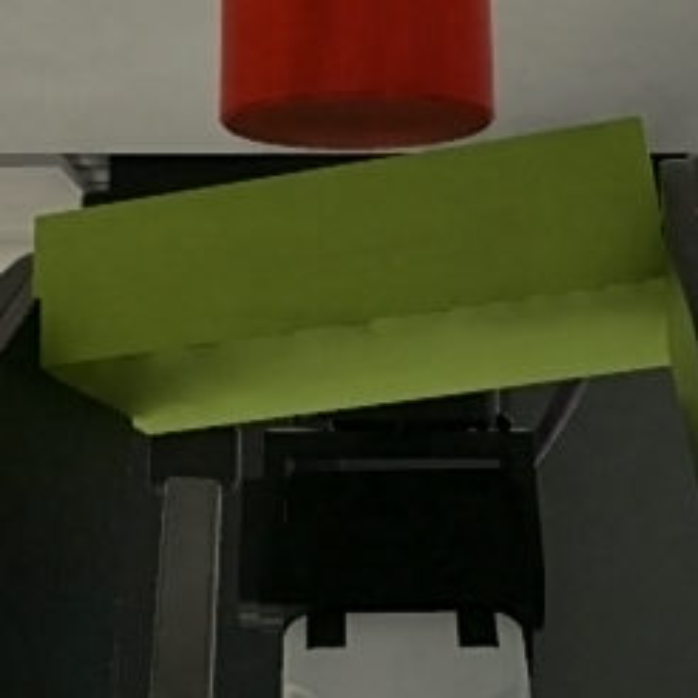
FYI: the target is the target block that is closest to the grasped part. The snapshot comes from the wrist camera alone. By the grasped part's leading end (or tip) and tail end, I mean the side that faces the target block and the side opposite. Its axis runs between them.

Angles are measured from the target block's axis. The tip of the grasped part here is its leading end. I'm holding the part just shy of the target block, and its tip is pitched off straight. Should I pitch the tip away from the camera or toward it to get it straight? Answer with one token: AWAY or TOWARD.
TOWARD
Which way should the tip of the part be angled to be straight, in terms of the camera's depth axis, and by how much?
Toward the camera, 13.2°
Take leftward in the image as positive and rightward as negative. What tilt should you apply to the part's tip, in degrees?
-3.7°
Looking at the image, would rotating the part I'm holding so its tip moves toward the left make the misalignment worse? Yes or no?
Yes
